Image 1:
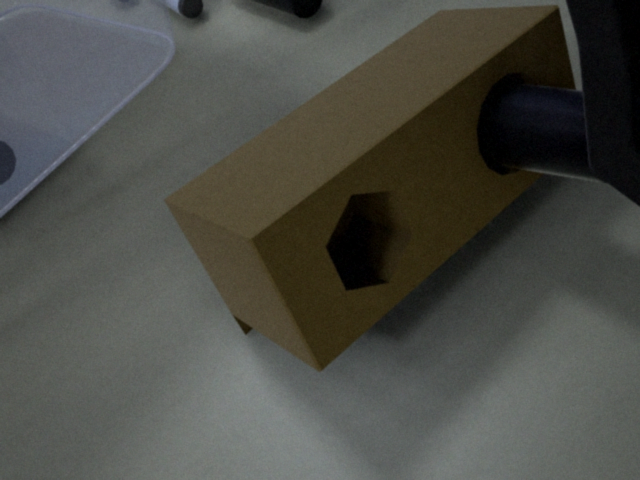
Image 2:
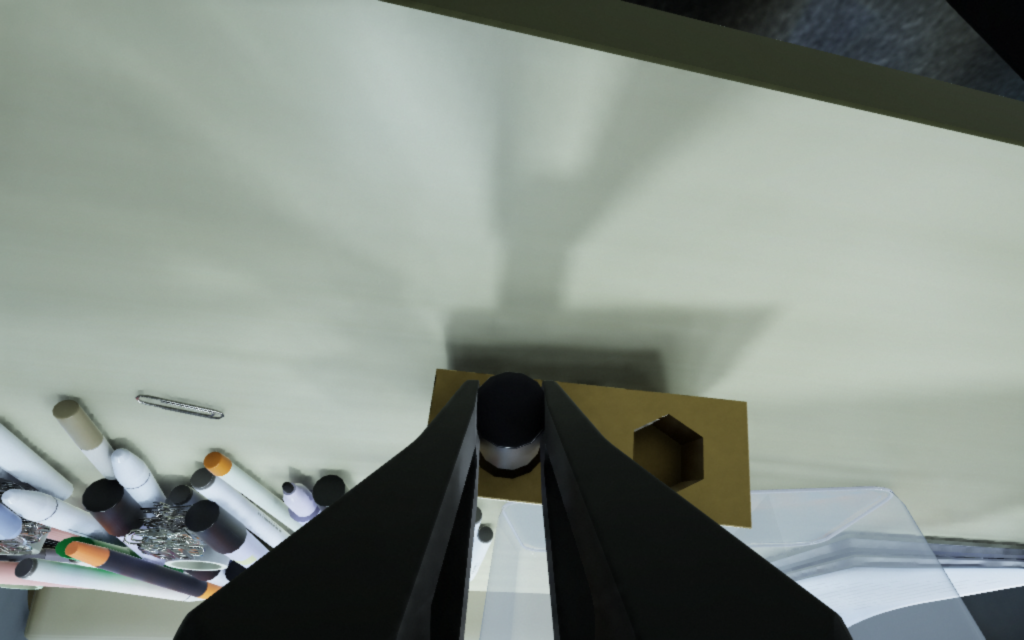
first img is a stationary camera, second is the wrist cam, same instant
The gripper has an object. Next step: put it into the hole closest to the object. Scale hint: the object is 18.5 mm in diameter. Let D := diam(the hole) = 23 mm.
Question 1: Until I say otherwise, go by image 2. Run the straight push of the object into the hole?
Yes. It's lined up and straight, so slide it straight in.
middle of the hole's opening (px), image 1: [512, 124]
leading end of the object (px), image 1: [512, 125]
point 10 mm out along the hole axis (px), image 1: [549, 129]
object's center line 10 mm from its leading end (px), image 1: [549, 130]
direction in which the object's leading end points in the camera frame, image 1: [-0.57, -0.24, 0.79]
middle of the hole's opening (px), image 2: [508, 436]
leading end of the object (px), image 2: [509, 436]
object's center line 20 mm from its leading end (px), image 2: [509, 425]
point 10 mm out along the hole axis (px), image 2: [507, 431]
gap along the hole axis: 0.3 mm
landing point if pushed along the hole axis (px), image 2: [509, 436]
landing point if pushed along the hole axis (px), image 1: [511, 125]
